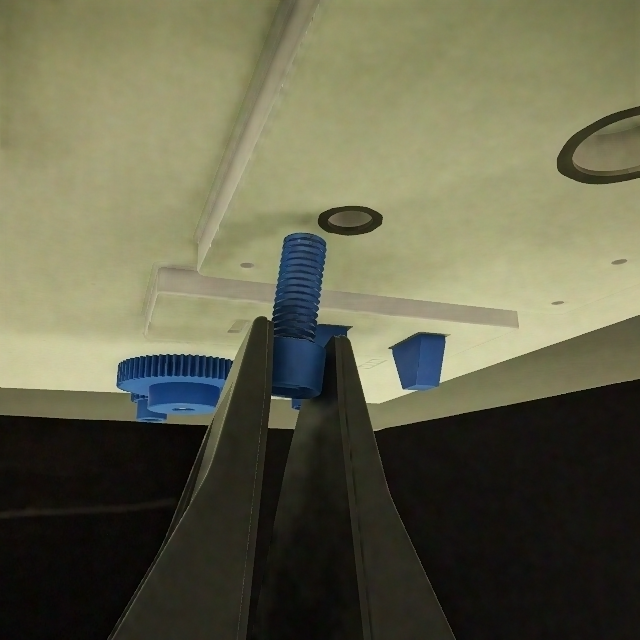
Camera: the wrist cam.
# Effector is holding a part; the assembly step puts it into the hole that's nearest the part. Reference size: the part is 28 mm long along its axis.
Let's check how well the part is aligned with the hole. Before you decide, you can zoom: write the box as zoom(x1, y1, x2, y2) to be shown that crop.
zoom(150, 140, 410, 400)
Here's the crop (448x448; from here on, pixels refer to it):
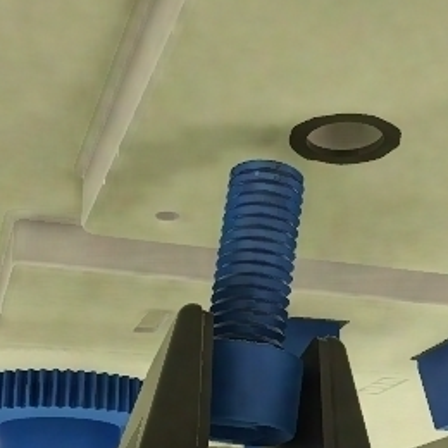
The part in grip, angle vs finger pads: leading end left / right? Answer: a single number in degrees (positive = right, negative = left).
-1
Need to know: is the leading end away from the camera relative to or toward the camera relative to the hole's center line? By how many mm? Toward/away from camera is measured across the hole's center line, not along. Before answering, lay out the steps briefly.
Leading end at (267, 176), hole at (344, 140)
Gap along the axis ≈ 6.1 mm
Pushed straight in, it lands at (267, 126)
Its miss has a component of 16.0 px toward the camera
Scale that way ≈ 4.1 px/mm
Offset = 16.0 / 4.1 = 3.9 mm
=> Toward, 3.9 mm
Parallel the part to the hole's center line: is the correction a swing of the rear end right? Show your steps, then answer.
Leading end at (267, 176)
20 mm back along its center line: (245, 353)
If it were straight, that would be at (269, 355)
The difference has a component of 24.0 px left
At about 9.75 px/mm, that's 24.0 / 9.75 = 2.5 mm
Its rear end leans asin(2.5 / 20) = 7° that way, so its leading end points right
=> Yes
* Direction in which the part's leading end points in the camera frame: [0.11, -0.94, 0.31]
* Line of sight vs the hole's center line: 64 degrees
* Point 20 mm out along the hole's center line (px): (350, 307)
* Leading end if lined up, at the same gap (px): (346, 189)
